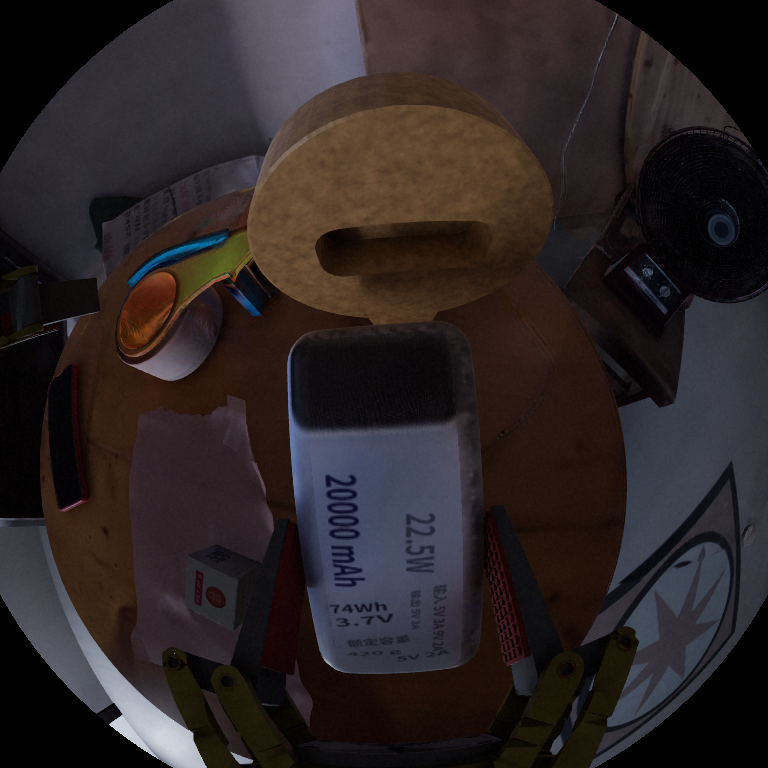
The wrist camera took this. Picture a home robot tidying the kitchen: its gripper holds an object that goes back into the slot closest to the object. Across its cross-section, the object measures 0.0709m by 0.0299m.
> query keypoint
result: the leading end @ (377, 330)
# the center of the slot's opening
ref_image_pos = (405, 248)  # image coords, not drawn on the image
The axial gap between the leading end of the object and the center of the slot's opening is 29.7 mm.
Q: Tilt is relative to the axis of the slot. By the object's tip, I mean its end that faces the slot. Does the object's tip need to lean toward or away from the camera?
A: It needs to lean away from the camera.
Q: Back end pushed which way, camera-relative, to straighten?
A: Toward the camera.
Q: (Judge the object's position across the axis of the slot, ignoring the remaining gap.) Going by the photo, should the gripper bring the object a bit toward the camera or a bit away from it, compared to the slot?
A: A bit toward the camera, 13.0 mm.
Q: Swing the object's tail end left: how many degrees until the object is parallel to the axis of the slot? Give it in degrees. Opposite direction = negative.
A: -1.6
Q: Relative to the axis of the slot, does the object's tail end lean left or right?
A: Left
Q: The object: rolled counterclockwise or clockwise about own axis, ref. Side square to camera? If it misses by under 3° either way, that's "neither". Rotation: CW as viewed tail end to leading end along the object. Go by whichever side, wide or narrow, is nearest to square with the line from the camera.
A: neither
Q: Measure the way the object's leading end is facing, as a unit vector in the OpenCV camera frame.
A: [-0.07, -0.99, 0.14]
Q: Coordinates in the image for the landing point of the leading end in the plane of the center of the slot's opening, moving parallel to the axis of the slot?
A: (372, 271)
